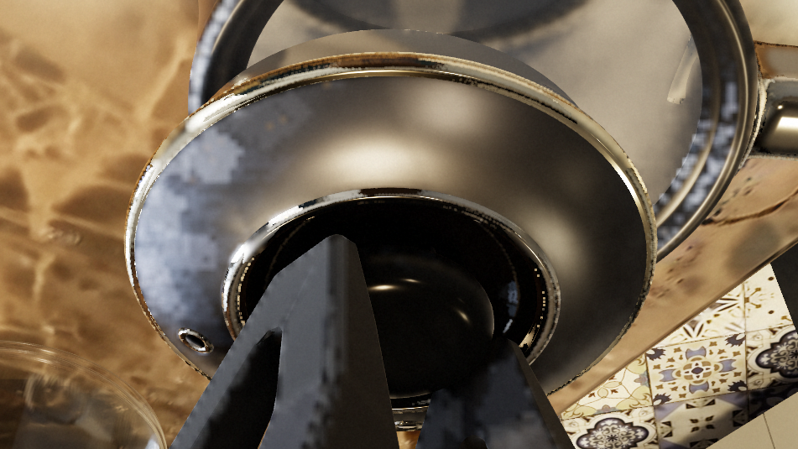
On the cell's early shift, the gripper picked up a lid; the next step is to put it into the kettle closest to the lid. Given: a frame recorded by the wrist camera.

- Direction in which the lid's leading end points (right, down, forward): [-0.01, -0.70, 0.71]
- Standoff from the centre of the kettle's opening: 0.8 cm
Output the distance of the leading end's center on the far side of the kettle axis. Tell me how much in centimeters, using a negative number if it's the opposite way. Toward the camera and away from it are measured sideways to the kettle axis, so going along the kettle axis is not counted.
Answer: 0.6
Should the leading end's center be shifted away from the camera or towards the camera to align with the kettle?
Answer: Towards
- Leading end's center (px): (393, 212)
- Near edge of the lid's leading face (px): (377, 25)
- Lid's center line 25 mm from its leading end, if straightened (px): (392, 330)
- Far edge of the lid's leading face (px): (404, 349)
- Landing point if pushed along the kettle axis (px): (393, 180)
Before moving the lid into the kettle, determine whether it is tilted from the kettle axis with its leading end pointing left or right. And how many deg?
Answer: 0 degrees
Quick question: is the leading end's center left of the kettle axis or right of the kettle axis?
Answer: Left
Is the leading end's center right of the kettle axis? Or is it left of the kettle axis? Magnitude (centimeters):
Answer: Left, 1.3 cm
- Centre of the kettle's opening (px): (472, 147)
